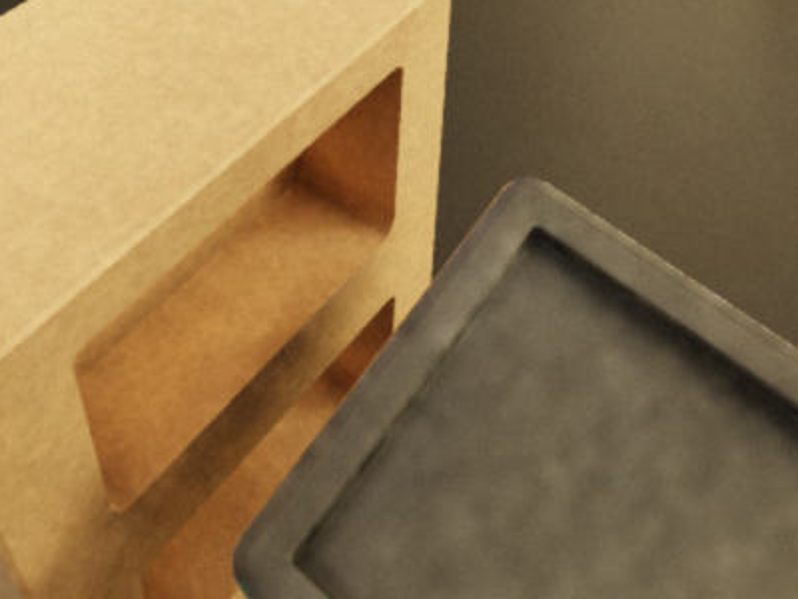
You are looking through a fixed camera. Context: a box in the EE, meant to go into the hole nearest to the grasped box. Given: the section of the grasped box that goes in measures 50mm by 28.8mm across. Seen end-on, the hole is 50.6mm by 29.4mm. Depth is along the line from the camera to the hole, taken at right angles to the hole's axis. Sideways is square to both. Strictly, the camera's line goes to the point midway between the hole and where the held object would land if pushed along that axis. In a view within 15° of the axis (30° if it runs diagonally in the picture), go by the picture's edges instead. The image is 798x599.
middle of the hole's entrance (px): x=265, y=280
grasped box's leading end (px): x=389, y=381
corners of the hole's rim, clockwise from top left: x=64, y=362, x=402, y=62, x=396, y=227, x=115, y=521
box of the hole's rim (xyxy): [64, 62, 402, 521]
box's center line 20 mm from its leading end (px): x=545, y=508
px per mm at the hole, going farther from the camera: 4.0
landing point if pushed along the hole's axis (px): x=287, y=310
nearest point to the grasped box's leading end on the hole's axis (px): x=373, y=354
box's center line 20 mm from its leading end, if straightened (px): x=550, y=494

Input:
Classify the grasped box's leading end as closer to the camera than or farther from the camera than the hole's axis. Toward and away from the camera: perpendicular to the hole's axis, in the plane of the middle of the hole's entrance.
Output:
farther

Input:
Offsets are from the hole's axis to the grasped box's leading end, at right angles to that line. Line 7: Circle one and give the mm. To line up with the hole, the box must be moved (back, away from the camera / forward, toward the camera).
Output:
Forward, toward the camera, 9.3 mm

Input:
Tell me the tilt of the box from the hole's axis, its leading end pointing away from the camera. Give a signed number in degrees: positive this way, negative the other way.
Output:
-6.3

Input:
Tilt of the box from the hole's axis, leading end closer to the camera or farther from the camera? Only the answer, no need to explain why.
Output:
closer

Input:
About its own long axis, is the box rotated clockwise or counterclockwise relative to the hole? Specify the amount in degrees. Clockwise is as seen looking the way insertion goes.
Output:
20.2° counterclockwise

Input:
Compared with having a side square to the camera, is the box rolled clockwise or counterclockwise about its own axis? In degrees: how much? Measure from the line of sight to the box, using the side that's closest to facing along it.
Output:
5.8° clockwise
